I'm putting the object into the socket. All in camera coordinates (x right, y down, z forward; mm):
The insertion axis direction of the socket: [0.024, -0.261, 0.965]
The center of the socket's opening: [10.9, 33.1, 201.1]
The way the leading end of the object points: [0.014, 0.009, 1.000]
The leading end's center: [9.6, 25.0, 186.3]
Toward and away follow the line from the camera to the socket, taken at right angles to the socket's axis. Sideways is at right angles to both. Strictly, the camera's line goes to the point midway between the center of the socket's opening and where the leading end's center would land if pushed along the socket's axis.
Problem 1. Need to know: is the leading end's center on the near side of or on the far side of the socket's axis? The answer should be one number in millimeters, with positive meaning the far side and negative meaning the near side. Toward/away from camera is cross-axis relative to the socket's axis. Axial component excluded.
-11.7

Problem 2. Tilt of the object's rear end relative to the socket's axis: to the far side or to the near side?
Near side

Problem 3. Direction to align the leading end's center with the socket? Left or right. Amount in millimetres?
Right, 0.1 mm

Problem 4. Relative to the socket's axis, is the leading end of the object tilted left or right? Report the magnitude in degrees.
Left, 2 degrees
